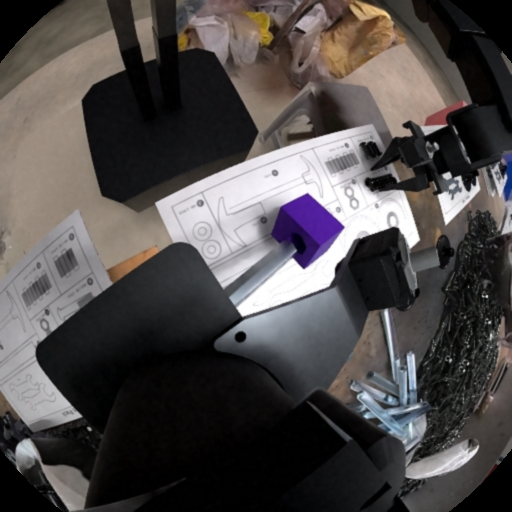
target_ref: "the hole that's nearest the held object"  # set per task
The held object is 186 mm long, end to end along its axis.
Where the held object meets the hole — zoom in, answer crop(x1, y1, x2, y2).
crop(220, 200, 340, 320)
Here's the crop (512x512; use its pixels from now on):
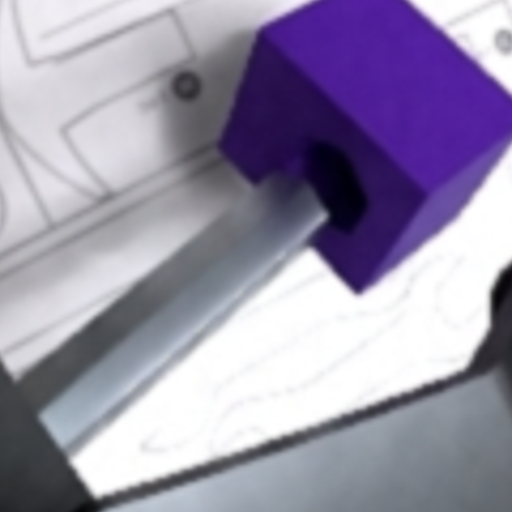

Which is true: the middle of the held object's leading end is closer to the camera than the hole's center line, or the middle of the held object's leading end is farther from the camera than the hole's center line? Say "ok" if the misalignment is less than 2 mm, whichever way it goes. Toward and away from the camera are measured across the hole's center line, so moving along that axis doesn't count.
Farther

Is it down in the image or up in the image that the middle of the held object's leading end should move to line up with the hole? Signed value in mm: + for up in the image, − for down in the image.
+0.3

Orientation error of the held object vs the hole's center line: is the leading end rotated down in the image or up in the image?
Up

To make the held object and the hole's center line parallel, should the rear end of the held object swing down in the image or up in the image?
Up
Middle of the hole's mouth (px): (325, 184)
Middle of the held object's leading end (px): (296, 205)
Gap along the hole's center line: 4.6 mm
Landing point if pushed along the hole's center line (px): (310, 195)
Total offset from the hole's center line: 7.0 mm
